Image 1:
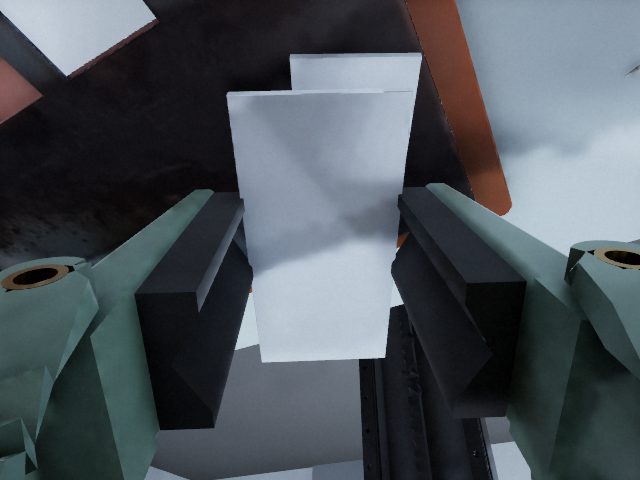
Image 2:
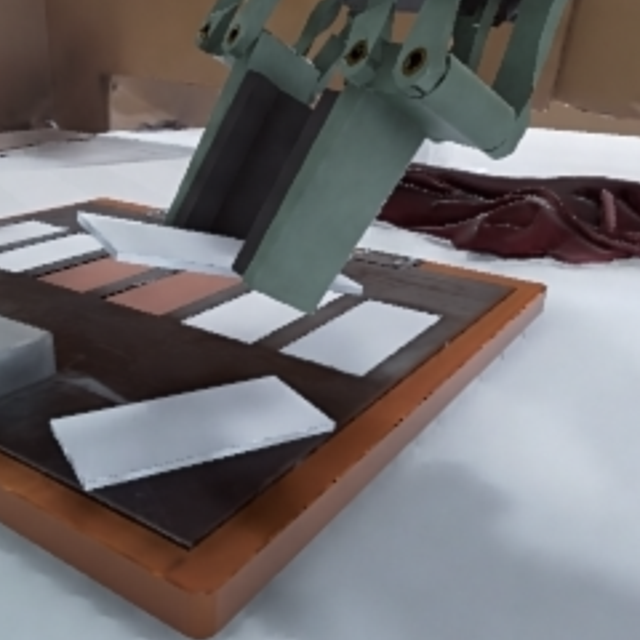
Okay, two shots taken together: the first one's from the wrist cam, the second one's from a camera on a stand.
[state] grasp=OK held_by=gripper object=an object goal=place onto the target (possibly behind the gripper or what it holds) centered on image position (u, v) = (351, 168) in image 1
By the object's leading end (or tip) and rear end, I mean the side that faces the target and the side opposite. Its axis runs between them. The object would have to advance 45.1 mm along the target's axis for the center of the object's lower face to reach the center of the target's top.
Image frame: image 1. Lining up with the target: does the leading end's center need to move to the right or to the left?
Right
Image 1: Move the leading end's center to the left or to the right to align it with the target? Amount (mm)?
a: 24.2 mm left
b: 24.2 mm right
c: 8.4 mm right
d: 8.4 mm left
c
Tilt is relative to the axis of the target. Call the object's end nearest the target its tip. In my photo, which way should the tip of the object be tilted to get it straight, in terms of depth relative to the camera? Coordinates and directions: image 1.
Toward the camera
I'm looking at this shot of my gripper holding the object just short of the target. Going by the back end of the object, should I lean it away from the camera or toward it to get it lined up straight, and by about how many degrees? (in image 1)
Away from the camera, 14°
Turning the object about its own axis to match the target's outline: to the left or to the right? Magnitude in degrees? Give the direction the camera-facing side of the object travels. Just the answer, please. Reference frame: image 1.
1 degree left
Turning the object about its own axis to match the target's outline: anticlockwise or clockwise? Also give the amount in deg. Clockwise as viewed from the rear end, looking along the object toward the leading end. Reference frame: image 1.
1 degree anticlockwise
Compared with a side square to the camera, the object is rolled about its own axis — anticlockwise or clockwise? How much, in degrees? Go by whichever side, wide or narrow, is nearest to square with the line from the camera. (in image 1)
3 degrees clockwise
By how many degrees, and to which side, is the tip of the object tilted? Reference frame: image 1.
4° to the left
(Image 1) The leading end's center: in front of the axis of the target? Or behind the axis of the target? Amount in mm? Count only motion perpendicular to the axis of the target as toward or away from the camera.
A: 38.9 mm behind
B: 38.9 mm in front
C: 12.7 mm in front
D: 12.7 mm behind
C
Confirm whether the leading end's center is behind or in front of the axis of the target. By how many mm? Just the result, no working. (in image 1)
12.7 mm in front
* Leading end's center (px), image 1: (321, 248)
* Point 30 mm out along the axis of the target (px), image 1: (353, 236)
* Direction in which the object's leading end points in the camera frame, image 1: [-0.04, -0.57, 0.82]
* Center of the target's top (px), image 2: (193, 421)
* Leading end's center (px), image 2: (222, 258)
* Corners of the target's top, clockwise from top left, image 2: (48, 420), (274, 374), (336, 422), (84, 484)
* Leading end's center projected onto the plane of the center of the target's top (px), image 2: (219, 400)
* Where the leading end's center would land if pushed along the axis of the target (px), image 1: (324, 136)
